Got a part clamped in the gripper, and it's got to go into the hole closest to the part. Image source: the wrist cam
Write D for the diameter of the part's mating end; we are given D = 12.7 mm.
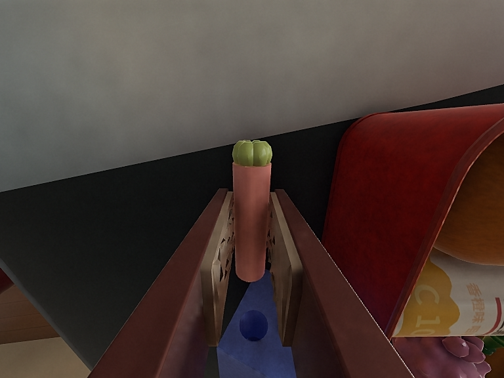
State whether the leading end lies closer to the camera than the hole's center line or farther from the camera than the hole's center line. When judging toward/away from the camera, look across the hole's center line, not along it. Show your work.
Leading end at (250, 272), hole at (253, 324)
Gap along the axis ≈ 31.0 mm
Pushed straight in, it lands at (250, 320)
Its miss has a component of 4.1 px farther from the camera
Scale that way ≈ 2.18 px/mm
Offset = 4.1 / 2.18 = 1.9 mm
Answer: farther
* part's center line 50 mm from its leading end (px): (252, 157)
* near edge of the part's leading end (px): (249, 284)
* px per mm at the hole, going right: 2.1
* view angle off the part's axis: 44°
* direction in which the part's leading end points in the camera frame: [-0.02, 0.94, 0.34]
